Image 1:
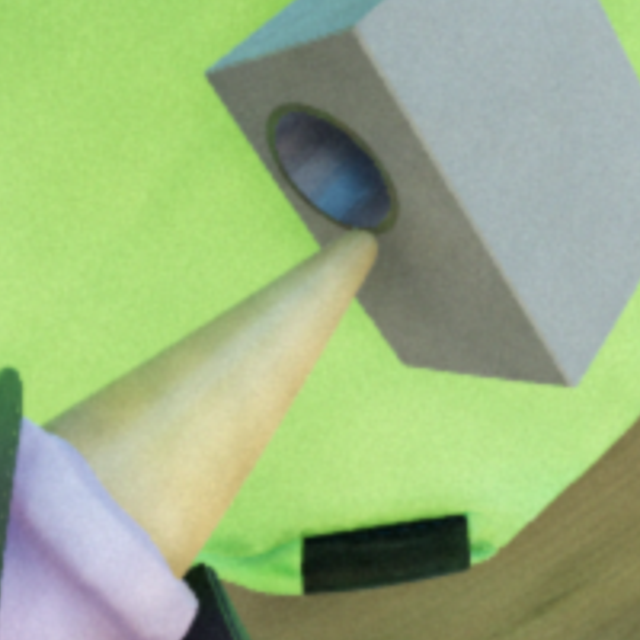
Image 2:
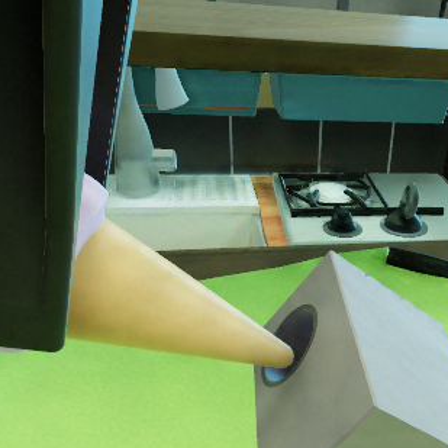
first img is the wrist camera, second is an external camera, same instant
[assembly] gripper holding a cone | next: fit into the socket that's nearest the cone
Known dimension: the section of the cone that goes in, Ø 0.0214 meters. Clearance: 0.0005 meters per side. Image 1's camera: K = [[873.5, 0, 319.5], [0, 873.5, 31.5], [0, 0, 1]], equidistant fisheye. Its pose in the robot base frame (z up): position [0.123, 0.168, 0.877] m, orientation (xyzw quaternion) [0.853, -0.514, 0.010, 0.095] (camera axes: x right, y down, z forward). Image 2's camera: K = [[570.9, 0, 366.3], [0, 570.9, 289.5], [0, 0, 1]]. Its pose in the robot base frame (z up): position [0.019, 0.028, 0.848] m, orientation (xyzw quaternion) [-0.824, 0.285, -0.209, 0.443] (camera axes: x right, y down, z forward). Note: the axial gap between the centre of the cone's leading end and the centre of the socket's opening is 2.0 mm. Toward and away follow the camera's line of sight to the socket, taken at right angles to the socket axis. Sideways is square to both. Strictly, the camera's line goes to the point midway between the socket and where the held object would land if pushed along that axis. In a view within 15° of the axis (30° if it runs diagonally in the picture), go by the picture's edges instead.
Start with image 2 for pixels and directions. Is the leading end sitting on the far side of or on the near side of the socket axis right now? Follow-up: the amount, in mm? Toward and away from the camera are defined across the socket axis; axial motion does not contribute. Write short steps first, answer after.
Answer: Image 2: leading end at (292, 360), socket at (288, 344)
Image 1: leading end at (370, 235), socket at (329, 171)
Let g be the gap along the axis, d the offset away from image 2's camera, and s the offset downward in image 2
s ≈ 3.2 mm
In image 2 it looks -2.8 mm out along the axis: 0.91 g + 0.42 d = -2.8
In image 1 it looks 11.4 mm across the axis (right is positive): -0.99 d + 0.14 s = 11.4
Solving: g = 2.0 mm, d = -11.1 mm
Answer: near side, 11.1 mm
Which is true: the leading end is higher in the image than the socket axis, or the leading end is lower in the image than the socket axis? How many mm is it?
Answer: lower, 3.2 mm
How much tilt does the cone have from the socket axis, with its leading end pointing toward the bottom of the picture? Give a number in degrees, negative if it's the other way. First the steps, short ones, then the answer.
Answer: Leading end at (292, 360)
50 mm back along its center line: (99, 283)
If it were straight, that would be at (110, 264)
The difference has a component of 22.1 px toward the bottom of the picture
At about 4.63 px/mm, that's 22.1 / 4.63 = 4.8 mm
Its tail end leans asin(4.8 / 50) = 6° that way, so its leading end points toward the top of the picture
Answer: -6
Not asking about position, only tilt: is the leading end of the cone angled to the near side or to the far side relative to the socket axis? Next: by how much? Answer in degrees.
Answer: near side, 1°
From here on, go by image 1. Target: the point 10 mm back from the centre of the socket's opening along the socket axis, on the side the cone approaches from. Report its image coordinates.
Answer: (288, 212)
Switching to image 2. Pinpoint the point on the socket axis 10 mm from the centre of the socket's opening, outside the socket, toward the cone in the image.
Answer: (259, 328)
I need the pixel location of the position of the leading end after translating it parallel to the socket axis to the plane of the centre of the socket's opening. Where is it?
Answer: (298, 363)
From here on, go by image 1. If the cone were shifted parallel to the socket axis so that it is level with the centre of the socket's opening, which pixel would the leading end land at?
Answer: (377, 227)
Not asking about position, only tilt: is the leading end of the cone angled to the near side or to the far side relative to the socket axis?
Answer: near side
